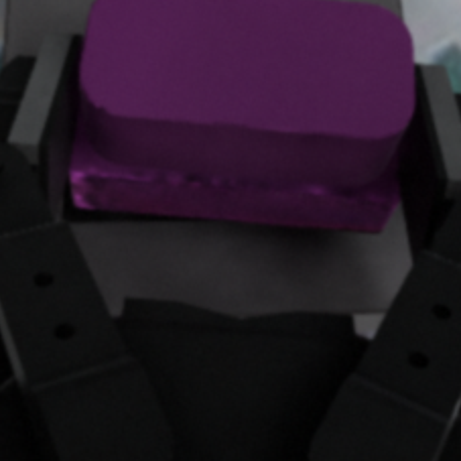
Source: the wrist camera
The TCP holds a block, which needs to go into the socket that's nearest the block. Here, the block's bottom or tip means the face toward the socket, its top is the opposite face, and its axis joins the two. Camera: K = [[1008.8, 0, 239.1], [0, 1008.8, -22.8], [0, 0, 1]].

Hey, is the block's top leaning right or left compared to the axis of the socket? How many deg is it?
left, 3°
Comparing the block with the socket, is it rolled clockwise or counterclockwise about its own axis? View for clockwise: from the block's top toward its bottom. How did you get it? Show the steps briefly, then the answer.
Across its bottom, its midline runs from (84, 134) to (381, 162)
Matched to the socket, that would run from (82, 150) to (380, 146)
So it's rolled about 7° clockwise
Answer: clockwise
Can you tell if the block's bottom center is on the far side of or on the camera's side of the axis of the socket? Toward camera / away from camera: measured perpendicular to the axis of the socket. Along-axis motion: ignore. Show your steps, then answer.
Bottom at (233, 148), socket at (214, 141)
Gap along the axis ≈ 4.9 mm
Pushed straight in, it lands at (231, 155)
Its miss has a component of 8.2 px towards the camera
Scale that way ≈ 4.41 px/mm
Offset = 8.2 / 4.41 = 1.9 mm
Answer: camera's side
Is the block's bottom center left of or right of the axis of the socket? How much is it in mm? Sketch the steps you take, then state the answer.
Bottom at (233, 148), socket at (214, 141)
Gap along the axis ≈ 4.9 mm
Pushed straight in, it lands at (231, 155)
Its miss has a component of 19.9 px right
Scale that way ≈ 4.58 px/mm
Offset = 19.9 / 4.58 = 4.3 mm
Answer: right, 4.3 mm
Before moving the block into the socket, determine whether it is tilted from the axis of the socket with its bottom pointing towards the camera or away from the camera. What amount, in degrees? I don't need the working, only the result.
towards, 5°
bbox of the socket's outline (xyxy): [58, 68, 370, 223]
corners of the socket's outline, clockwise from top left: (64, 68), (355, 68), (370, 218), (58, 223)
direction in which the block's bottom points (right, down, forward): [-0.08, 0.54, 0.84]
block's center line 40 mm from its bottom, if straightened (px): (255, 80)
